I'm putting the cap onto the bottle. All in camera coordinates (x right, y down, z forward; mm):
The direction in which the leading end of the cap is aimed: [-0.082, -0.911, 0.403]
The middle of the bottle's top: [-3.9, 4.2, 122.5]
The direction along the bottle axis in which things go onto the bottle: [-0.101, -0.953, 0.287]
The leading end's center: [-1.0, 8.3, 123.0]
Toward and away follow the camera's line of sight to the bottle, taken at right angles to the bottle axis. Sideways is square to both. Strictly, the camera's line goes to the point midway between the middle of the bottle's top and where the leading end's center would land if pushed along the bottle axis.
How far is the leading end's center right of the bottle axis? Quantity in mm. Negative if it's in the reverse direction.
+2.5
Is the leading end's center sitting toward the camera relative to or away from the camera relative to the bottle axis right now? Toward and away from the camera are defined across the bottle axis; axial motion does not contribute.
Away
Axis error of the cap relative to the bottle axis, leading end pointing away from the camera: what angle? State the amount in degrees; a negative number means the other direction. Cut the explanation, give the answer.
+7
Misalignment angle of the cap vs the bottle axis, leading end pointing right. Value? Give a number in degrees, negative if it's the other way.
+1
